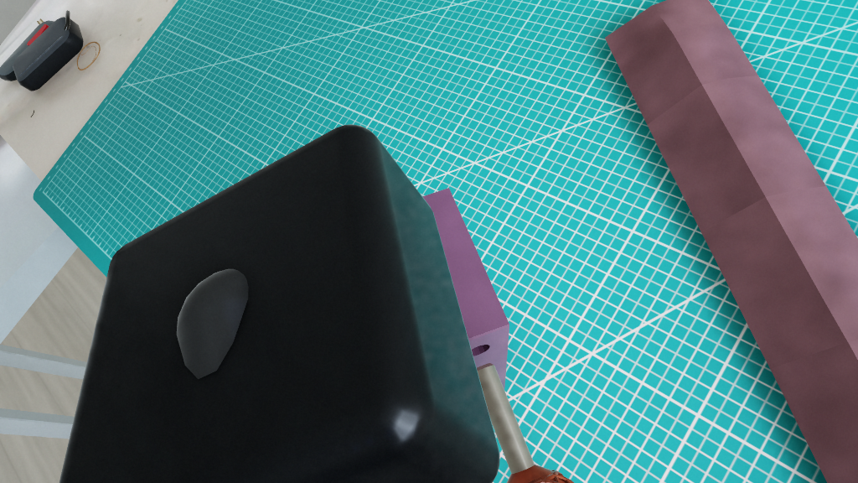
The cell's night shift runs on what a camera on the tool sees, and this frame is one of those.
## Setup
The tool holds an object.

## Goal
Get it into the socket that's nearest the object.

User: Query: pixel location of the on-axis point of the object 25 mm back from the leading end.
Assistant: [517, 455]
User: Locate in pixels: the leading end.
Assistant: [482, 366]
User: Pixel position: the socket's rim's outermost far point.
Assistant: [479, 354]
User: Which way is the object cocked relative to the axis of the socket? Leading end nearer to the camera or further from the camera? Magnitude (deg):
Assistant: nearer, 13 degrees
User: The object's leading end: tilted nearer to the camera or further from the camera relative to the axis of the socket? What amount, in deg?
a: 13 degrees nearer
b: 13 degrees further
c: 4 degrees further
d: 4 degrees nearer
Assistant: a
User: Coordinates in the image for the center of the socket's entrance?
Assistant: [478, 350]
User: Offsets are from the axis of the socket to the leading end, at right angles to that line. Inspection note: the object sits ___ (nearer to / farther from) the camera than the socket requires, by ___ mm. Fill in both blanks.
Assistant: Nearer to, 3 mm
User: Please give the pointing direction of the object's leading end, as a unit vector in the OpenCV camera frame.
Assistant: [-0.35, -0.89, 0.30]
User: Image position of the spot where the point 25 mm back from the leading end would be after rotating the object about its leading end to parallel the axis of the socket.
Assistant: [517, 455]
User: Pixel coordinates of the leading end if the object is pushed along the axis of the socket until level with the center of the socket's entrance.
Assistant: [474, 348]
